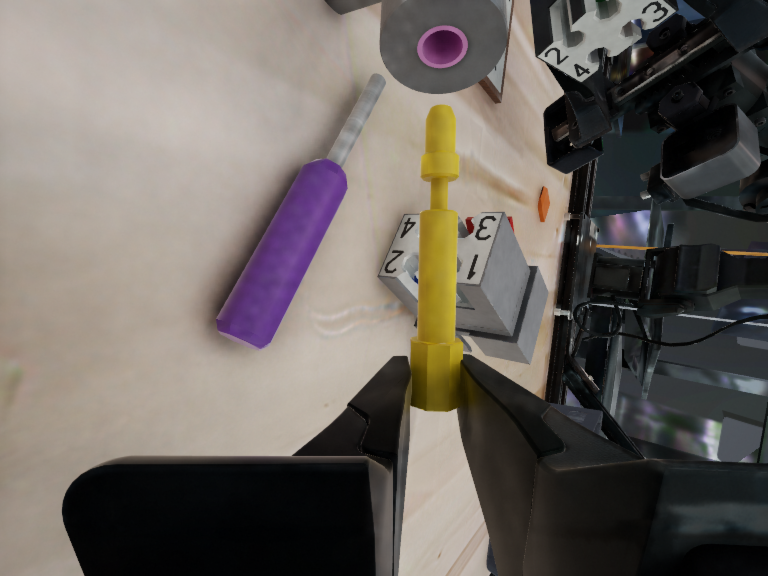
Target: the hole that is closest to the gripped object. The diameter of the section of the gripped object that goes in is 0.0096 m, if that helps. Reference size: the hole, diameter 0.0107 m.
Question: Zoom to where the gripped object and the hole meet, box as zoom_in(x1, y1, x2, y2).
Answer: zoom_in(260, 0, 560, 300)
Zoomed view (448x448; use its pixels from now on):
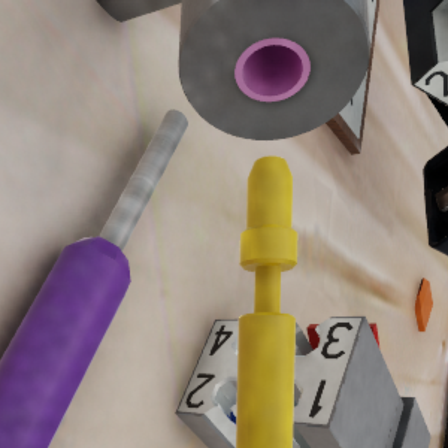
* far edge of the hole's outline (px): [272, 96]
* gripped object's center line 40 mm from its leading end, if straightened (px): [270, 386]

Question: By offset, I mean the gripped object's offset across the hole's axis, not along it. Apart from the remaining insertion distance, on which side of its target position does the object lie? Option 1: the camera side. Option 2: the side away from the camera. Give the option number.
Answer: 1
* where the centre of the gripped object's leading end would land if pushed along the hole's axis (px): [270, 63]
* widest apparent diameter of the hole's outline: 61 px
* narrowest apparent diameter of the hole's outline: 50 px

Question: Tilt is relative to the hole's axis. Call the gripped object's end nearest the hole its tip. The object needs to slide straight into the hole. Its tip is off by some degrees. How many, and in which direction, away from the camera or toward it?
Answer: 20 degrees, toward the camera.

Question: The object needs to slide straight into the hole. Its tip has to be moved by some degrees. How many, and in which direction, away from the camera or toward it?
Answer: 20 degrees, away from the camera.
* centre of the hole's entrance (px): [272, 71]
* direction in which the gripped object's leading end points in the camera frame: [0.01, -1.00, -0.05]

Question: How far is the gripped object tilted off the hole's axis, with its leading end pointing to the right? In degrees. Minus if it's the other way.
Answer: 1

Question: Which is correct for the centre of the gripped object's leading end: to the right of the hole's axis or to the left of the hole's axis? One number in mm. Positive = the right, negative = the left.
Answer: -0.4
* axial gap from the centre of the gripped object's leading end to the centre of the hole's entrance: 20.6 mm
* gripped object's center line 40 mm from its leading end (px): [265, 402]
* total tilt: 20°
